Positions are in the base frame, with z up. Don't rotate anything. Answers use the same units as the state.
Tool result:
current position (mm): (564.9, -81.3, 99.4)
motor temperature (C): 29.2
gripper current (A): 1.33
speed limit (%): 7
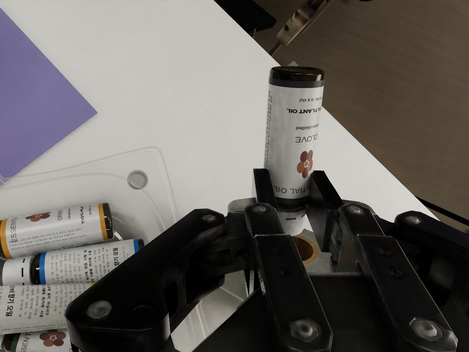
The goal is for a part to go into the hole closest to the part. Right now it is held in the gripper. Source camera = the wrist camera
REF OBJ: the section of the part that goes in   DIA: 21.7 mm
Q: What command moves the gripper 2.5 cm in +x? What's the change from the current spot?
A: (25.0, 0.0, 0.0)
